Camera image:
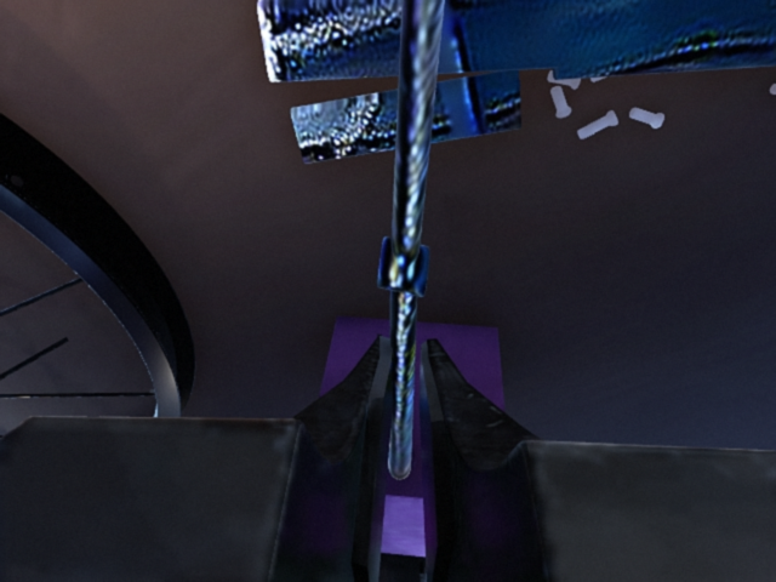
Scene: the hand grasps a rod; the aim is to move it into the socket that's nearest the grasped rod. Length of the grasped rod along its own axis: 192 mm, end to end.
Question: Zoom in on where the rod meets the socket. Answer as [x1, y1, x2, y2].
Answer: [330, 410, 460, 540]
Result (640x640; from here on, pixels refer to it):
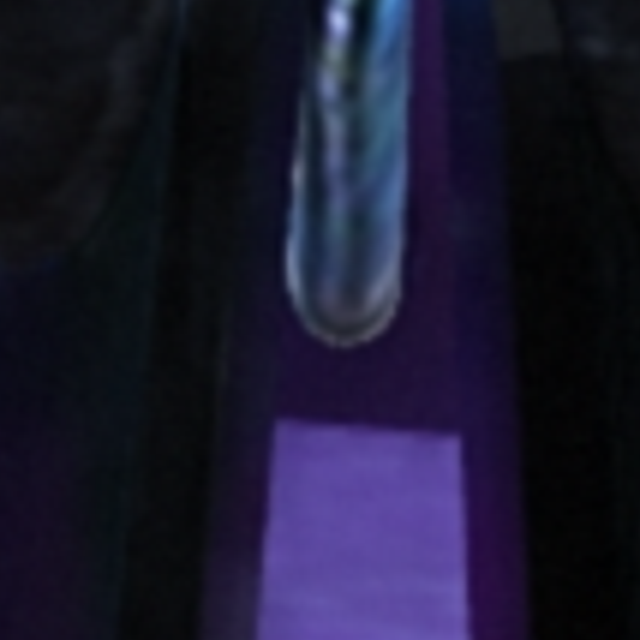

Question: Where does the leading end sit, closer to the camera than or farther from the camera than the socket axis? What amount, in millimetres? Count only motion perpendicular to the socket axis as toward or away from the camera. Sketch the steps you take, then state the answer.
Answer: Leading end at (345, 284), socket at (351, 241)
Gap along the axis ≈ 5.5 mm
Pushed straight in, it lands at (343, 322)
Its miss has a component of 80.8 px closer to the camera
Scale that way ≈ 12.74 px/mm
Offset = 80.8 / 12.74 = 6.3 mm
=> closer, 6.3 mm

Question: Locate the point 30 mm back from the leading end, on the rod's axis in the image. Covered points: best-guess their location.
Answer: (361, 48)

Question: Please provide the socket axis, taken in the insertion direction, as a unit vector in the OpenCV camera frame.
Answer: [-0.01, 0.73, 0.68]

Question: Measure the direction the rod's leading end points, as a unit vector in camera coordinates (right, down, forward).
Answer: [-0.02, 0.73, 0.69]

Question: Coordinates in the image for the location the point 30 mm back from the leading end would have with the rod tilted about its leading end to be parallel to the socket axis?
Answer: (358, 47)

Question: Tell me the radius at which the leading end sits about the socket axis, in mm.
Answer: 6.3 mm
